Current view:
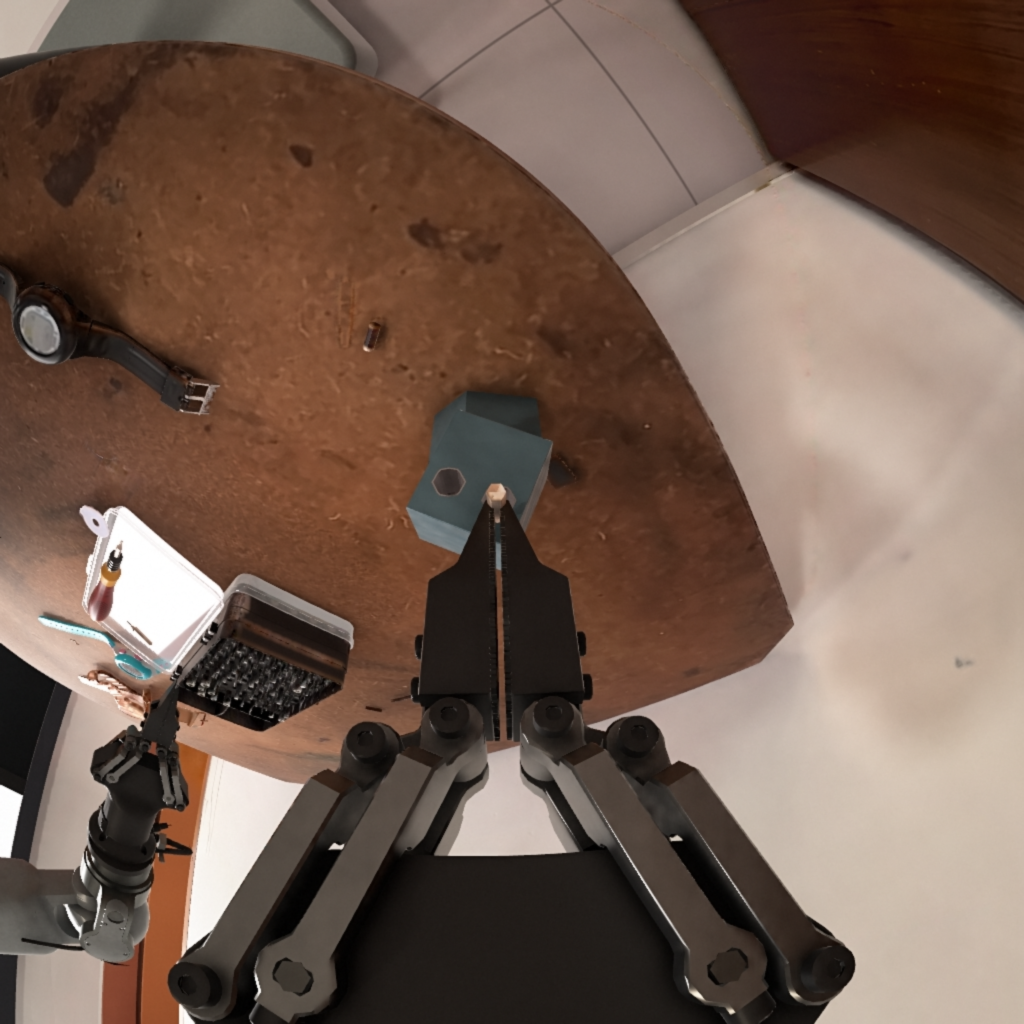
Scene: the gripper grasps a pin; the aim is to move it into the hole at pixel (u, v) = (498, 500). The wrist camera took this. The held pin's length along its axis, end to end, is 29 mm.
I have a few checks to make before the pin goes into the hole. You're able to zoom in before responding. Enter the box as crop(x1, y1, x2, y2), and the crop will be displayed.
crop(430, 440, 570, 580)
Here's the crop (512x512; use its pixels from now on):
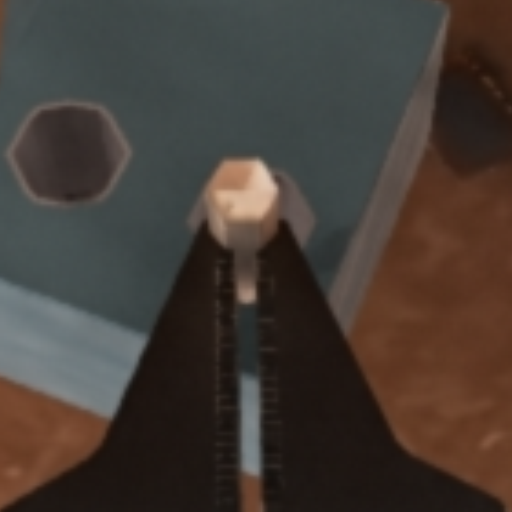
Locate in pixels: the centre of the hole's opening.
[251, 220]
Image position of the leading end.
[247, 288]
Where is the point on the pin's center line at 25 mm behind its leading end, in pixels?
[243, 206]
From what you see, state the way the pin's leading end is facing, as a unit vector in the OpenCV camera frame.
[-0.02, 0.22, 0.97]
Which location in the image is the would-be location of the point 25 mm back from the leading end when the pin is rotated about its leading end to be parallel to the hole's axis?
[242, 145]
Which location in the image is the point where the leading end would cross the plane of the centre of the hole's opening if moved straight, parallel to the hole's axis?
[248, 309]
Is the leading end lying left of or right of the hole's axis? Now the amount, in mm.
Left, 0.5 mm
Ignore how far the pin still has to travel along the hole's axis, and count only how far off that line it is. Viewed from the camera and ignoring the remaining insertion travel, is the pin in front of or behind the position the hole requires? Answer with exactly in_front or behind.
in_front
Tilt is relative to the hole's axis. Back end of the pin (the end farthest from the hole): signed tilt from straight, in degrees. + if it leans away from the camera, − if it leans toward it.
-9°
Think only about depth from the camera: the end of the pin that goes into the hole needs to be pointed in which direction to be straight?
Toward the camera
